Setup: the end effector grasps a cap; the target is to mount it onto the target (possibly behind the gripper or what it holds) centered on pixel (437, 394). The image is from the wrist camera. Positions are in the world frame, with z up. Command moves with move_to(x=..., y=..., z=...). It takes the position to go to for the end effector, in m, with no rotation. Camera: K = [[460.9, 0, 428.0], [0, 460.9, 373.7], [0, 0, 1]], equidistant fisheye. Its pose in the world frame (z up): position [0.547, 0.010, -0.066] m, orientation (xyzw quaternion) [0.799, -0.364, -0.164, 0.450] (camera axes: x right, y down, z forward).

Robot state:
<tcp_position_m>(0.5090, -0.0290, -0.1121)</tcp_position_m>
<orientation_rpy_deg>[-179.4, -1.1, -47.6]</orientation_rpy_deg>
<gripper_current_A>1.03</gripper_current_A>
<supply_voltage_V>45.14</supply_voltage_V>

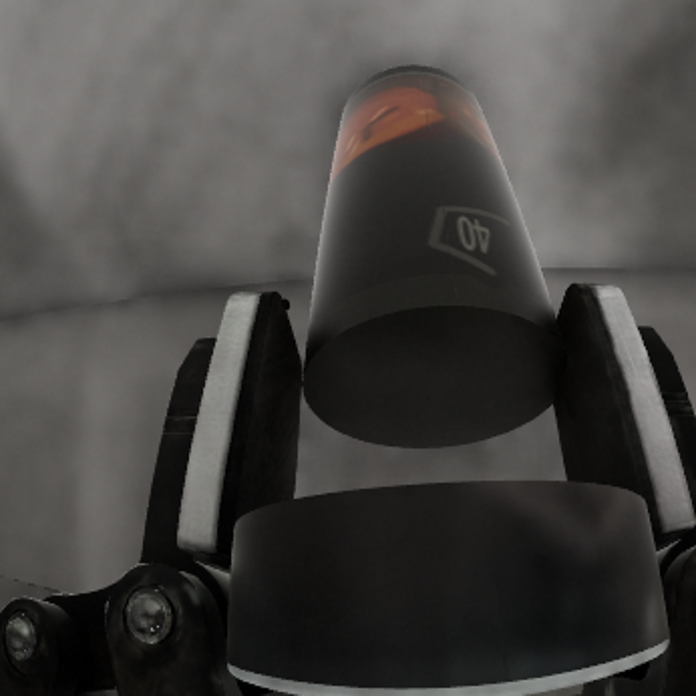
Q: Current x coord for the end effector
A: 0.5090
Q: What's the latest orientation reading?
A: [-179.4, -1.1, -47.6]
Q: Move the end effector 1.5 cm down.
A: move_to(x=0.5090, y=-0.0290, z=-0.1271)
